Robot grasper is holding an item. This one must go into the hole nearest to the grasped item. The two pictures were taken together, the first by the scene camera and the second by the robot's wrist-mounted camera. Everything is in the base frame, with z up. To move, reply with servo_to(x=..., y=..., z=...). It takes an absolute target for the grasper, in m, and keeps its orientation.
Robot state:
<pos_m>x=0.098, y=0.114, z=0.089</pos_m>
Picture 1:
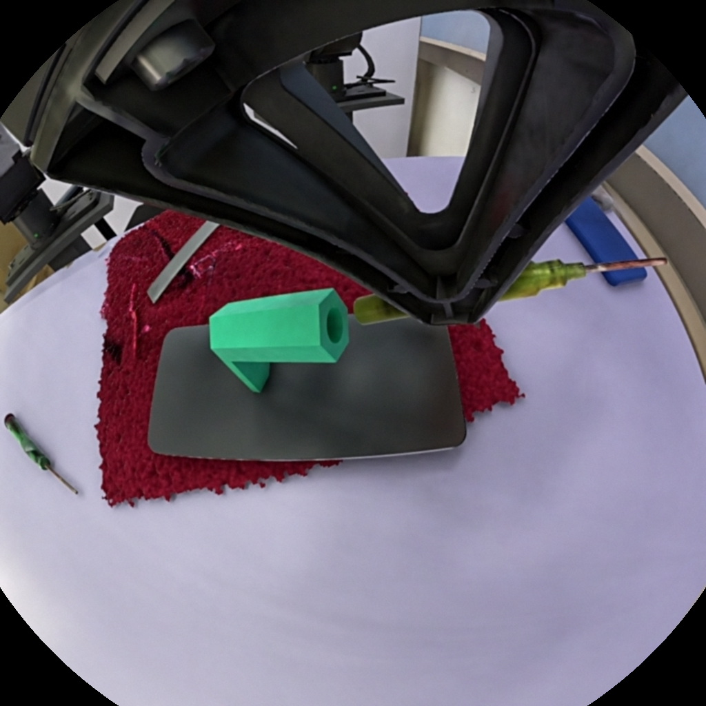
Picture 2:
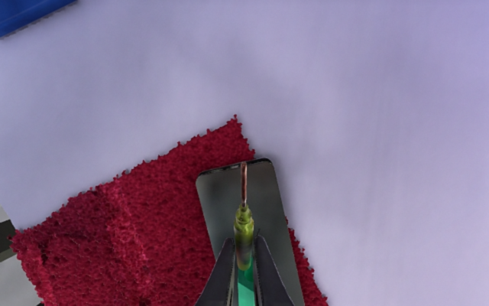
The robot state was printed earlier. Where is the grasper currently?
x=0.098, y=0.114, z=0.089
